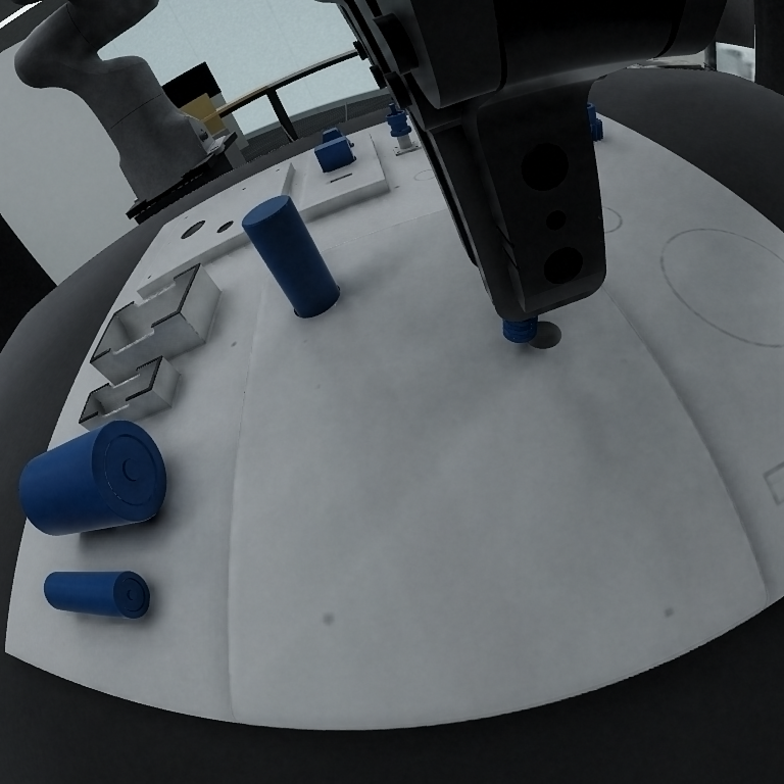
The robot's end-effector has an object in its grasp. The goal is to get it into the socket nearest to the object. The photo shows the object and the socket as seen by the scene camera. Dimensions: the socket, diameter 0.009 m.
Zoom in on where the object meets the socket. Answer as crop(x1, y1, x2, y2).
crop(440, 300, 560, 420)
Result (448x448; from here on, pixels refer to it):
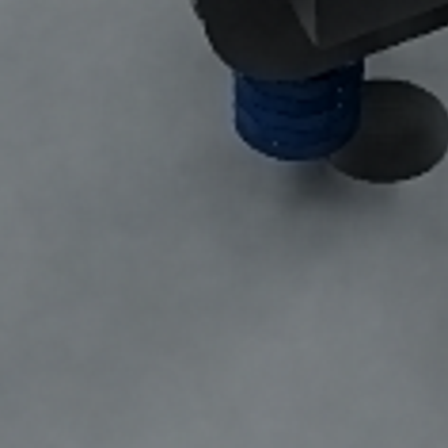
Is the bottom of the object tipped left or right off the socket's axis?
left
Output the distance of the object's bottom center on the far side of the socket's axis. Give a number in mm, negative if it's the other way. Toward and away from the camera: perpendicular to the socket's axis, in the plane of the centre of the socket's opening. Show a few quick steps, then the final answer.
Bottom at (297,116), socket at (383,128)
Gap along the axis ≈ 3.4 mm
Pushed straight in, it lands at (300,153)
Its miss has a component of 21.6 px toward the camera
Scale that way ≈ 11.48 px/mm
Offset = 21.6 / 11.48 = 1.9 mm
=> -1.9
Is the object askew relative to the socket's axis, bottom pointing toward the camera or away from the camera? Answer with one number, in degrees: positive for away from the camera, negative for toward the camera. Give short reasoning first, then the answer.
If it were straight, the object would be seen about 44° from end-on
It's seen about 45° from end-on
Its upper end leans 45 - 44 = 1° away from the camera, so its bottom points toward the camera
=> -1
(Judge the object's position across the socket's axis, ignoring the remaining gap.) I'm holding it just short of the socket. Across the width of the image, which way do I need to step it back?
To the right.
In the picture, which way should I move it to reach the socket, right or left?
right
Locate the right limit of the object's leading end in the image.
(362,117)
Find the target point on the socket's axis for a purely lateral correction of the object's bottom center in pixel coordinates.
(382,90)
